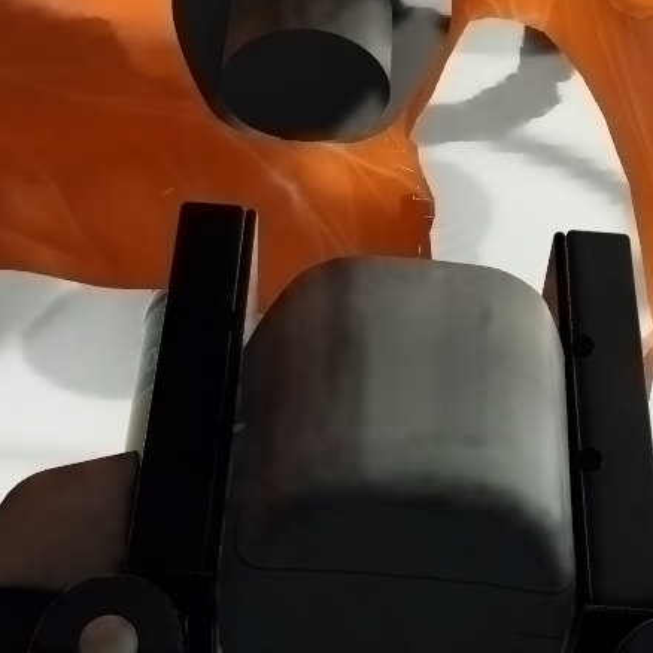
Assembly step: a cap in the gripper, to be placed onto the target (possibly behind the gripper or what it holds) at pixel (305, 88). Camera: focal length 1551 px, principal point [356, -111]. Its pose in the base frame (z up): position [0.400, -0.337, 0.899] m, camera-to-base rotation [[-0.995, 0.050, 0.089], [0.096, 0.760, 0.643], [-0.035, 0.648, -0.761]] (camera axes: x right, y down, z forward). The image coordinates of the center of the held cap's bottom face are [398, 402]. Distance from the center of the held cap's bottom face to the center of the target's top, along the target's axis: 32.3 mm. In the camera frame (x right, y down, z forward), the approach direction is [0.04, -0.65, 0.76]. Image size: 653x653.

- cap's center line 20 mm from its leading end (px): [392, 618]
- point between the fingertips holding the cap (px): [401, 276]
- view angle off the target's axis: 48 deg
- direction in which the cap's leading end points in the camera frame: [0.05, -0.65, 0.76]
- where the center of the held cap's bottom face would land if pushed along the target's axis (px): [403, 135]
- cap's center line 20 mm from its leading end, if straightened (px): [395, 618]
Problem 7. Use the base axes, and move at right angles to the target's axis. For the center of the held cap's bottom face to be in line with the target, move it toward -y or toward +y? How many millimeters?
-y, 8.0 mm
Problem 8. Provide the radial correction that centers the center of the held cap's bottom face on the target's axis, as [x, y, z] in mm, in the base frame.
[9.8, -8.0, 0.0]
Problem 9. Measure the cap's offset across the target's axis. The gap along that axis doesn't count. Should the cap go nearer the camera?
Yes
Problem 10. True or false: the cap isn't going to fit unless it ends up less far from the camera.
True
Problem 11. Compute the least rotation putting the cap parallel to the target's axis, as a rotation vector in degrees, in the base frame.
[0, -1, 0]
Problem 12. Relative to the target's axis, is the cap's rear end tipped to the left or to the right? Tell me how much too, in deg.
left, 1 deg
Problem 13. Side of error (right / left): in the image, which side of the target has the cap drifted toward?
Right
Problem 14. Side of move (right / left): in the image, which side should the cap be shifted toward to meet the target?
Left
